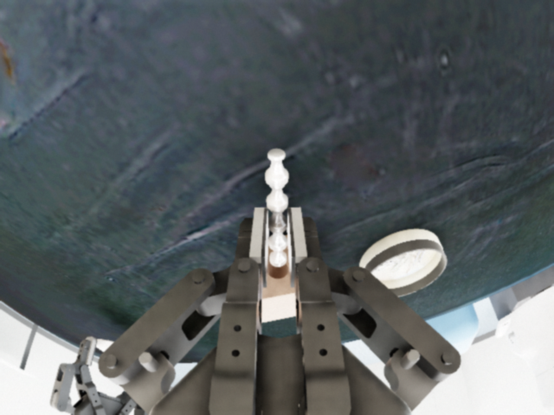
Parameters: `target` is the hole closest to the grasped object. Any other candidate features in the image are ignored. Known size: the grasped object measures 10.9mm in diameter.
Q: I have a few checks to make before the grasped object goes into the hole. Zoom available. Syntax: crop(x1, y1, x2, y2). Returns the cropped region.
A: crop(240, 220, 340, 320)
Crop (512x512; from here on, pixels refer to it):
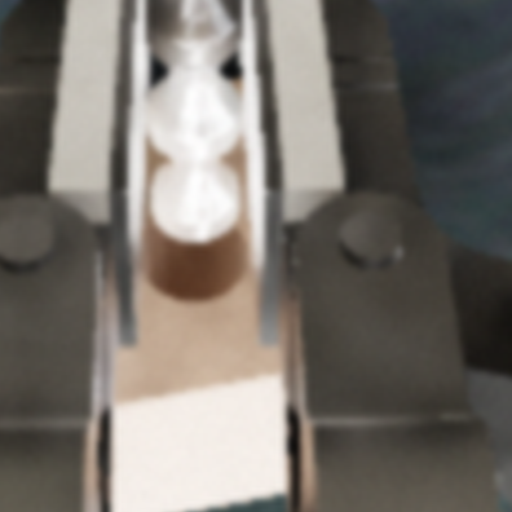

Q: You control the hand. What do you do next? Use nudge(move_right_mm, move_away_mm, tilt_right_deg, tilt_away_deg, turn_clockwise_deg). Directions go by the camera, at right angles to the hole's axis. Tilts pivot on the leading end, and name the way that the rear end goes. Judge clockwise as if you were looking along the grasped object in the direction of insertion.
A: nudge(-0.2, -6.7, 1, 0, 0)
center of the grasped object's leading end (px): (195, 207)
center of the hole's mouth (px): (193, 255)
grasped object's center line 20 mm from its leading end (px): (194, 106)
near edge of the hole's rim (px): (192, 302)
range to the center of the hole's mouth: 18.0 cm
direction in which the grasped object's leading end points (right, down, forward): [0.01, 0.73, 0.69]
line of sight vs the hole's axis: 33.7°
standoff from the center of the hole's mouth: 0.0010 m
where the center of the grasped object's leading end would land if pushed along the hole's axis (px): (195, 212)
